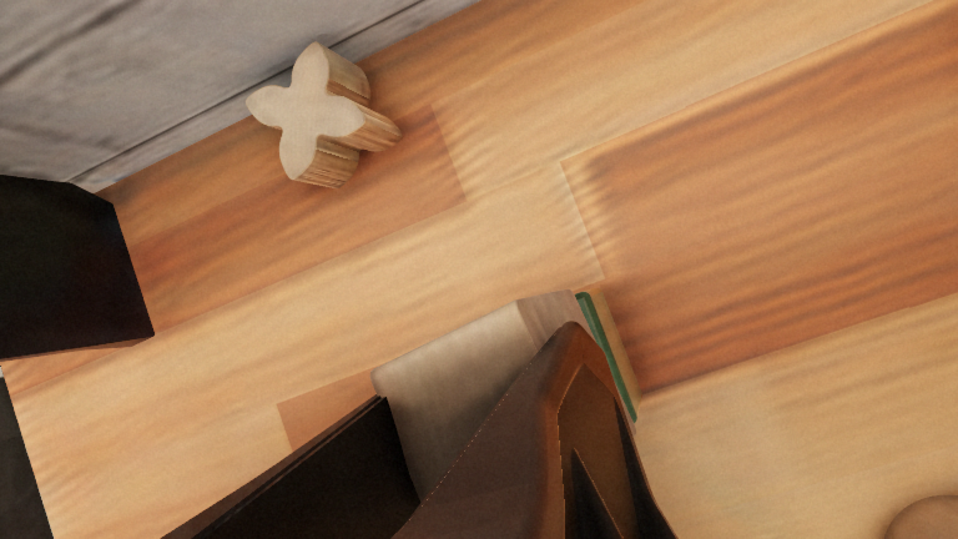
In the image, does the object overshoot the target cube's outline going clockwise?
No.

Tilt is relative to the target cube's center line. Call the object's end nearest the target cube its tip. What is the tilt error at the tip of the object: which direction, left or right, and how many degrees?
Right, 9.5°

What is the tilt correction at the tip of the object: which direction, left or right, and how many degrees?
Left, 9.5°

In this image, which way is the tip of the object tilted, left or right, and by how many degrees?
Right, 9.5 degrees

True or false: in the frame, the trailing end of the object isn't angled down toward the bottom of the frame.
False

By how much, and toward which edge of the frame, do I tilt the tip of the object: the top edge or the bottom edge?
1.6° toward the bottom edge

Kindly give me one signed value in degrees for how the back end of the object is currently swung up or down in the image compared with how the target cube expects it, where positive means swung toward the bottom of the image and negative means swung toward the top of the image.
+1.6°
